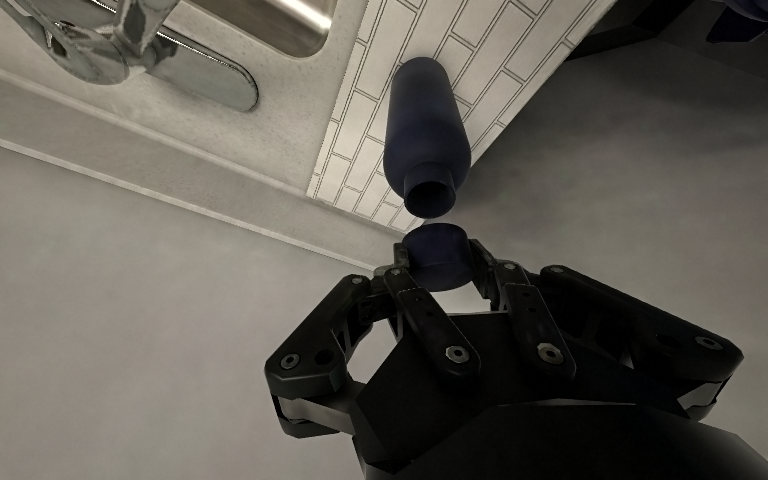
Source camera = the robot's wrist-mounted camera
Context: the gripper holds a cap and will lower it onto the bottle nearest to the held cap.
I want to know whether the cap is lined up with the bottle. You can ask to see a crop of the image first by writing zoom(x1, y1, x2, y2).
zoom(360, 140, 530, 310)
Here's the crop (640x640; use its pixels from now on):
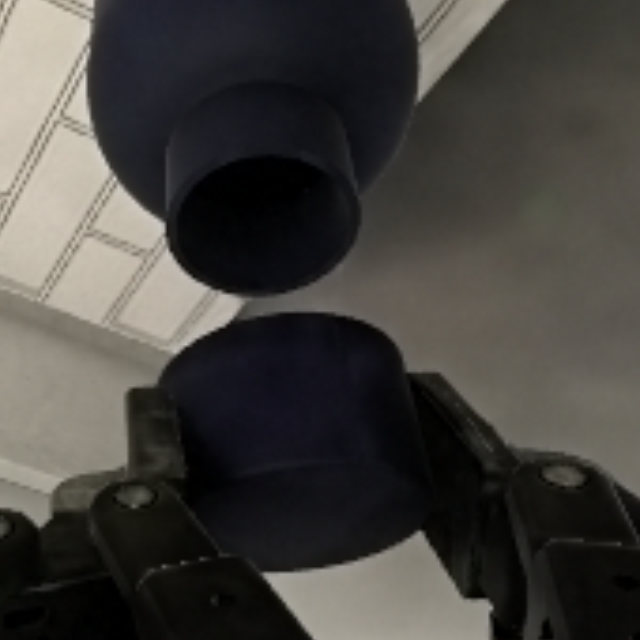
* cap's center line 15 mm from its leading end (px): [289, 457]
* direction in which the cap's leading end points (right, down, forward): [-0.04, -0.84, 0.54]
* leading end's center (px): [276, 381]
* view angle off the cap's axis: 59 deg
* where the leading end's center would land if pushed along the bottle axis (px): [265, 259]
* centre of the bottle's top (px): [261, 227]
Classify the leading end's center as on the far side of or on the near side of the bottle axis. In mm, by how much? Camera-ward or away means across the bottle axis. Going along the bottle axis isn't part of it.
far side, 8.2 mm
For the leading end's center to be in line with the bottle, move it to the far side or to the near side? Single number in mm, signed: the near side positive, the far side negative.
8.2
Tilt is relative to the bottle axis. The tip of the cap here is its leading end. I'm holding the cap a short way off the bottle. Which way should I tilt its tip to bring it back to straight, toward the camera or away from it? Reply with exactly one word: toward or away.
away
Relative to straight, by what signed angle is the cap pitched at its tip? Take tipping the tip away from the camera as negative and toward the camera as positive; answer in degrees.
+10°
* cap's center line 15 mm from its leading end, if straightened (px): [283, 449]
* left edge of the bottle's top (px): [165, 238]
